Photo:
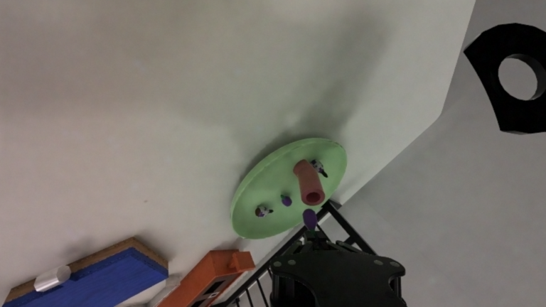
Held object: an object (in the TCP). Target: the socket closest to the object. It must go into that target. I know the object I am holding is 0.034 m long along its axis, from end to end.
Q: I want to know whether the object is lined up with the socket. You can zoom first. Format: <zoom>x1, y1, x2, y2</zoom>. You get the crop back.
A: <zoom>260, 180, 360, 280</zoom>
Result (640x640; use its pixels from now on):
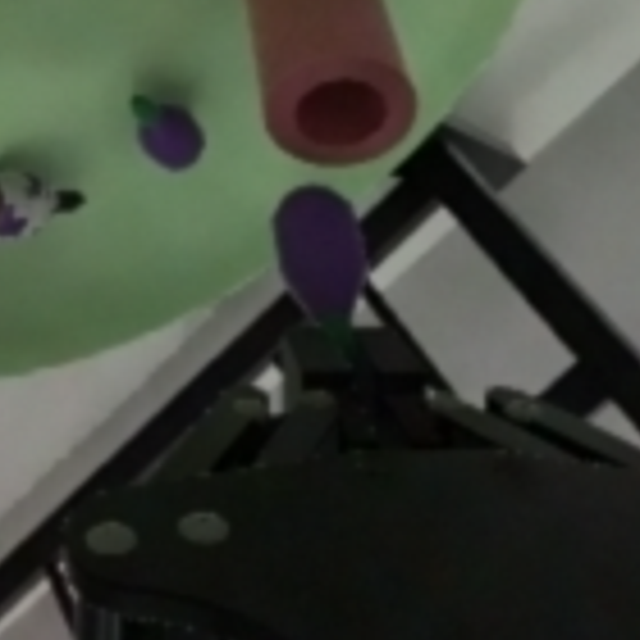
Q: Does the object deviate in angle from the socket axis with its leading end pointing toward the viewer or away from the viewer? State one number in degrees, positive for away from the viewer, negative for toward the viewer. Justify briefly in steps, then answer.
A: If it were straight, the object would be seen about 49° from end-on
It's seen about 56° from end-on
Its back end leans 56 - 49 = 7° away from the viewer, so its leading end points toward the viewer
Final answer: -7
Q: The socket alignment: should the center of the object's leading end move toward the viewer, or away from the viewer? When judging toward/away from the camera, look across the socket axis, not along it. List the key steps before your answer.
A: Leading end at (310, 200), socket at (340, 113)
Gap along the axis ≈ 11.2 mm
Pushed straight in, it lands at (301, 155)
Its miss has a component of 34.2 px away from the viewer
Scale that way ≈ 3.81 px/mm
Offset = 34.2 / 3.81 = 9.0 mm
Final answer: Toward
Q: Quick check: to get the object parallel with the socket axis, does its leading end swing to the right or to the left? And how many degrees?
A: 0 degrees
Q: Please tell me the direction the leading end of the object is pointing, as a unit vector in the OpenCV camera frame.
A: [-0.01, -0.60, 0.80]
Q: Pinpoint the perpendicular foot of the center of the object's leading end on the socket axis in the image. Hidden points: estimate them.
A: (352, 158)
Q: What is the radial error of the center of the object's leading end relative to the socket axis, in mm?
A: 12.7
